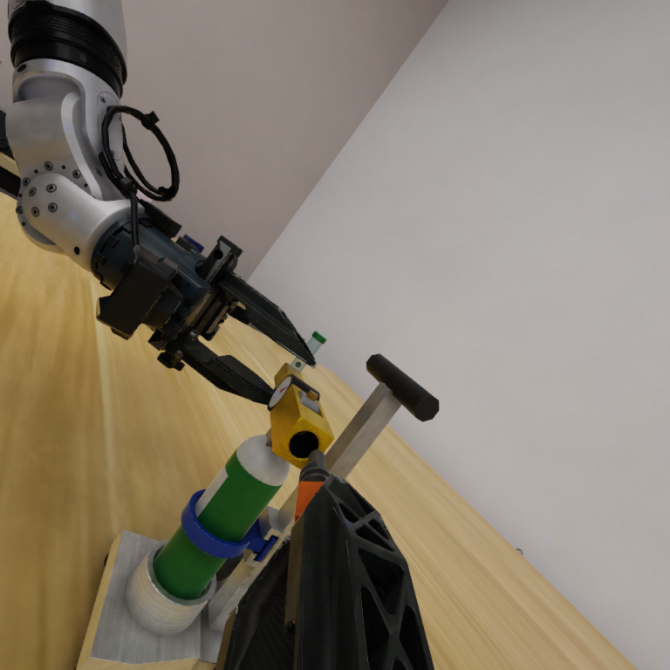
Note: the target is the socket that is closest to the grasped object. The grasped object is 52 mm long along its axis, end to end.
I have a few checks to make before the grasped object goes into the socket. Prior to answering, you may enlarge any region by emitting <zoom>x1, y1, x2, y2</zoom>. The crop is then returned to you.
<zoom>270, 400, 370, 500</zoom>
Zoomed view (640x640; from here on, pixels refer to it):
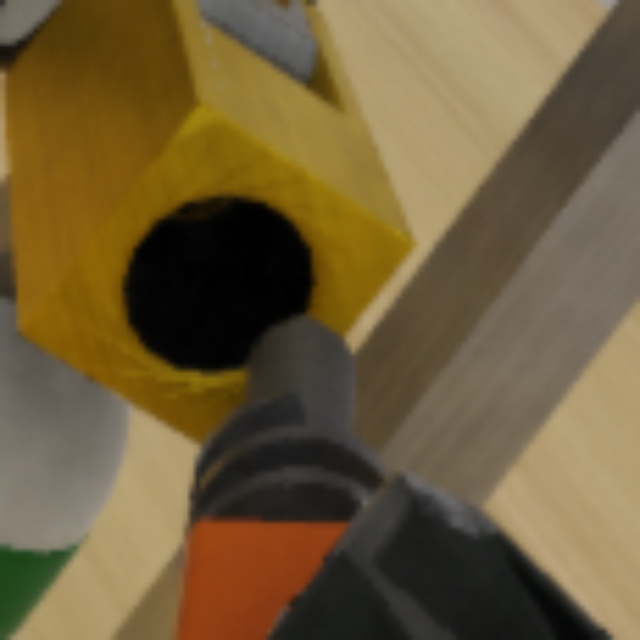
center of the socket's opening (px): (221, 288)
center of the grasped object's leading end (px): (304, 330)
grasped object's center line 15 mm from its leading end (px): (292, 472)
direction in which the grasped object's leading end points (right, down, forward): [0.00, -0.27, 0.96]
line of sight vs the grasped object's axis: 33 degrees
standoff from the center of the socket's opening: 3.9 mm
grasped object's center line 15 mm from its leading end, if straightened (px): (337, 457)
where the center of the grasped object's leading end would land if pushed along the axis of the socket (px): (296, 301)
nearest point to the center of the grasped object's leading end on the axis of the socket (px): (227, 317)
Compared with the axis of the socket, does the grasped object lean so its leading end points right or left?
right
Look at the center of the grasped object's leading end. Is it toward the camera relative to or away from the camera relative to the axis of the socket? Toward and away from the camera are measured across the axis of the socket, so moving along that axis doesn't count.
away
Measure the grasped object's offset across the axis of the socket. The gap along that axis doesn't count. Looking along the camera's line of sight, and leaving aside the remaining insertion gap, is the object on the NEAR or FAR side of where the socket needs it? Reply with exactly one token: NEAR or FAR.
FAR
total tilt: 11 degrees
